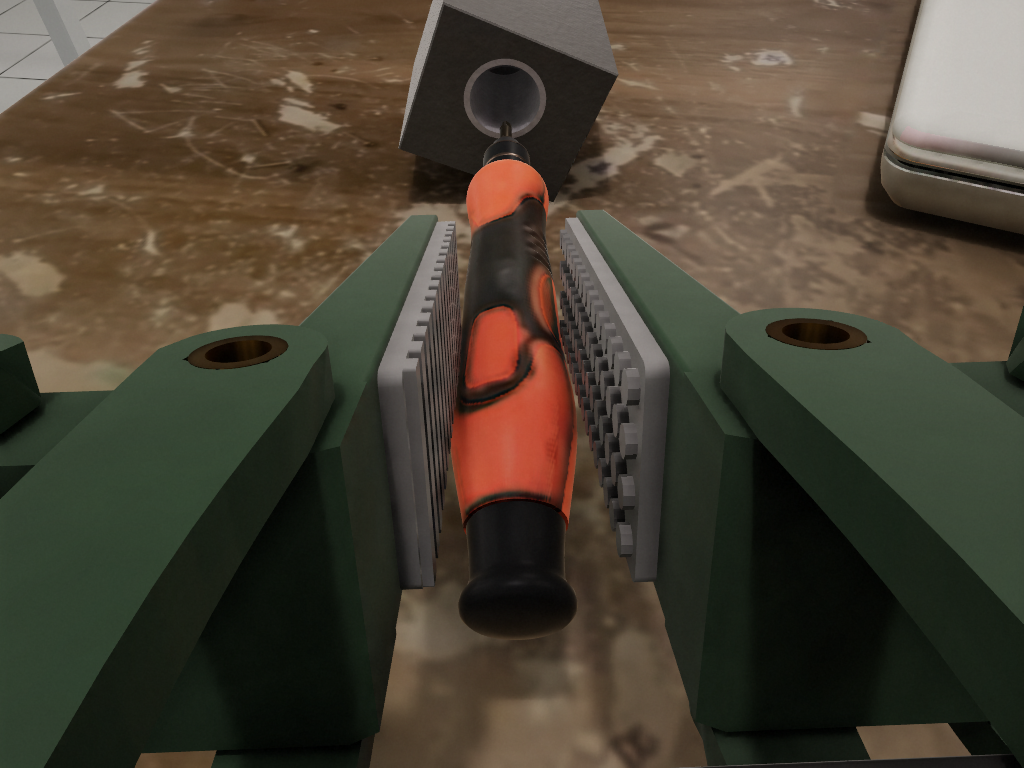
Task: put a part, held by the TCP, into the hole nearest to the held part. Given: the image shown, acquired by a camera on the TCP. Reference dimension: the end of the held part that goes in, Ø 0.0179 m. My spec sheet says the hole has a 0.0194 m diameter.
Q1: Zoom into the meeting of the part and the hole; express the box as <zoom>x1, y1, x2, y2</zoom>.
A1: <zoom>270, 0, 630, 360</zoom>
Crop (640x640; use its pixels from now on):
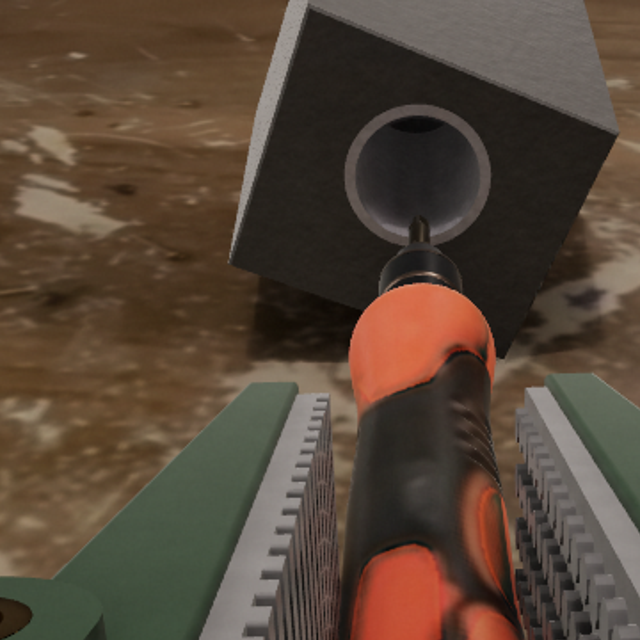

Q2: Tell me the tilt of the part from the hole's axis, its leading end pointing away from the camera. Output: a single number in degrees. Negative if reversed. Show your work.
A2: If it were straight, the part would be seen about 27° from end-on
It's seen about 28° from end-on
Its back end leans 28 - 27 = 1° farther from the camera, so its leading end points closer to the camera
Final answer: -1

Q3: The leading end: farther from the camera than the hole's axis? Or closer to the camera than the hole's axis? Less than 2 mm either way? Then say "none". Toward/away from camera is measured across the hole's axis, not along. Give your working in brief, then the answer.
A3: Leading end at (418, 217), hole at (417, 178)
Gap along the axis ≈ 20.6 mm
Pushed straight in, it lands at (417, 152)
Its miss has a component of 26.8 px closer to the camera
Scale that way ≈ 6.39 px/mm
Offset = 26.8 / 6.39 = 4.2 mm
Final answer: Closer
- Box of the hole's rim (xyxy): [355, 115, 479, 237]
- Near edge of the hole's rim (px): (416, 115)
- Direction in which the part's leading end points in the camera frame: [-0.02, -0.75, 0.66]
